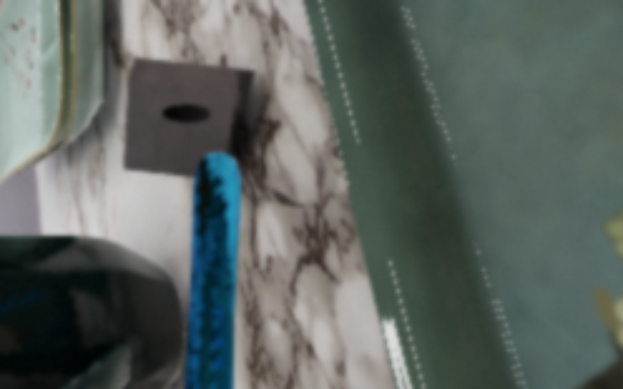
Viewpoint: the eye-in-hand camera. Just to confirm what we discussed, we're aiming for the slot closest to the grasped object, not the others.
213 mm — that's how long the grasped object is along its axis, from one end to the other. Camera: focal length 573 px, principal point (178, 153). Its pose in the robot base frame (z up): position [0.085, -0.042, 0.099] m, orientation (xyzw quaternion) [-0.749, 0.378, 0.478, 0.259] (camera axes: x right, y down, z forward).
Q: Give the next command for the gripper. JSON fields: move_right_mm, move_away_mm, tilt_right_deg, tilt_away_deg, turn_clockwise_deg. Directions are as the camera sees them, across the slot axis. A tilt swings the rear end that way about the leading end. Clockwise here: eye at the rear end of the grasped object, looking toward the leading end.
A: {"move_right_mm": -9.7, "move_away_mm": 1.2, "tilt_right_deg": -1, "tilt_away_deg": -9, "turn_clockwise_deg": 0}
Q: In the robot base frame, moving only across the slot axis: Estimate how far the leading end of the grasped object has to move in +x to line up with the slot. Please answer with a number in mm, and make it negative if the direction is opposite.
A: -3
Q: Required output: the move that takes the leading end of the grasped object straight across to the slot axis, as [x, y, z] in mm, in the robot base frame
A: [-3.3, 3.6, 8.4]
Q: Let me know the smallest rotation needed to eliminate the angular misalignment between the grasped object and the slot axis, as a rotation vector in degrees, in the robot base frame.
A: [-3, 3, 8]
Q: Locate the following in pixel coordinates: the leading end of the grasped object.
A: (218, 153)
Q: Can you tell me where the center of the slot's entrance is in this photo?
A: (186, 113)
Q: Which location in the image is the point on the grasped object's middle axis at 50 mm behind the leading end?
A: (217, 316)
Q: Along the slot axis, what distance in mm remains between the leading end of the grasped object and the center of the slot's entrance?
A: 24 mm
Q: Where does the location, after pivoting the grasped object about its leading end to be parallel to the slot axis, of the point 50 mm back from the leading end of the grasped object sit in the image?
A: (216, 289)
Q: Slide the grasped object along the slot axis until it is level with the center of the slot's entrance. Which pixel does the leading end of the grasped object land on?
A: (218, 112)
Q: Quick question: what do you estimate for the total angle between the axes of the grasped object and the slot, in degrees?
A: 9°
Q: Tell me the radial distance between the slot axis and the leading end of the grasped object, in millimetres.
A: 10 mm
